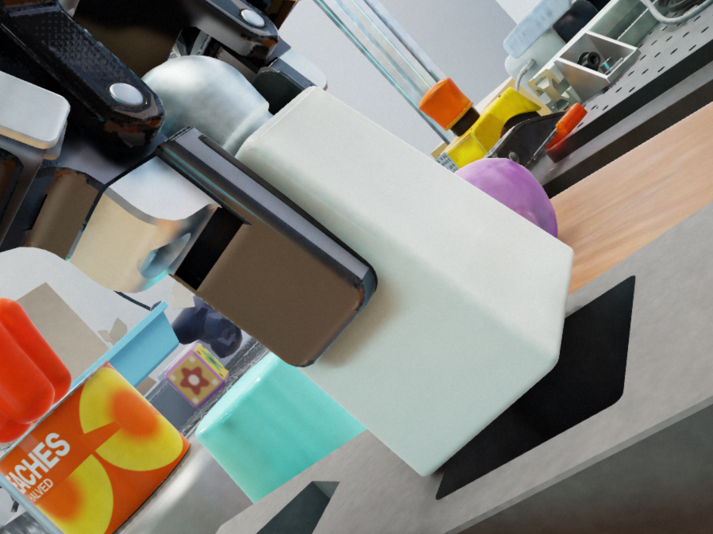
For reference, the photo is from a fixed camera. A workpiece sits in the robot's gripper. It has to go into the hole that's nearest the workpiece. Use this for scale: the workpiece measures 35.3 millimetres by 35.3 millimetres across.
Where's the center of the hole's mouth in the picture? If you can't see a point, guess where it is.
(539, 382)
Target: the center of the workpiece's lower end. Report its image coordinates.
(504, 361)
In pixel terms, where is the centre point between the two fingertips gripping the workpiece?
(377, 267)
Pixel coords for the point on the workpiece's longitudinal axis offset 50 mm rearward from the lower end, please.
(274, 190)
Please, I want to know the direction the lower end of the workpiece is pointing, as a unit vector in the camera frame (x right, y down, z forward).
[0.80, 0.60, 0.06]
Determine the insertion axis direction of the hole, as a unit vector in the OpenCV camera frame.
[0.69, 0.72, 0.09]
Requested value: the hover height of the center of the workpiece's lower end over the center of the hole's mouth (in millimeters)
4.3 mm
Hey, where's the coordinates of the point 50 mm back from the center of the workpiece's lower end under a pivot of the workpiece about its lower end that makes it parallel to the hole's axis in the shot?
(306, 154)
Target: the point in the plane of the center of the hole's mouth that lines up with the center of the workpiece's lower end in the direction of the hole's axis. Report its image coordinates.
(520, 378)
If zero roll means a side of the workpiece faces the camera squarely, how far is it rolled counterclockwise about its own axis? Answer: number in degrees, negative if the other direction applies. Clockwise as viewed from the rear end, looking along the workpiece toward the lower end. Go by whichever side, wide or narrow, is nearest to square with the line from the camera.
-34.4
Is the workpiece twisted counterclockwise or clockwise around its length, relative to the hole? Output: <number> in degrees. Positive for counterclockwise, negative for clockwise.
-0.1
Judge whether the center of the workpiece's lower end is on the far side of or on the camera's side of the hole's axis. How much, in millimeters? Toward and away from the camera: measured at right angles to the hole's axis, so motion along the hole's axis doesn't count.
far side, 7.5 mm
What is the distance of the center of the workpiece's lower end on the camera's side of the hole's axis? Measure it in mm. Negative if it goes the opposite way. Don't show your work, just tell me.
-7.5
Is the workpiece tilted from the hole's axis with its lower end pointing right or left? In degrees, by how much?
right, 9.6 degrees
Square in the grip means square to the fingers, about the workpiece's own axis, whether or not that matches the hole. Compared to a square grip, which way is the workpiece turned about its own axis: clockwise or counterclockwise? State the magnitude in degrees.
counterclockwise, 1.0 degrees
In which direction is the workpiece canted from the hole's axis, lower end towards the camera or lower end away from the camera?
towards
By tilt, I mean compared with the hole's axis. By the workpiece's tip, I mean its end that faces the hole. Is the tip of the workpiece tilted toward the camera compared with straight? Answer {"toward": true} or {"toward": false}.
{"toward": true}
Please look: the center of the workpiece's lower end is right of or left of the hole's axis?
left
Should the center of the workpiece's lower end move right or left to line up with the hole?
right
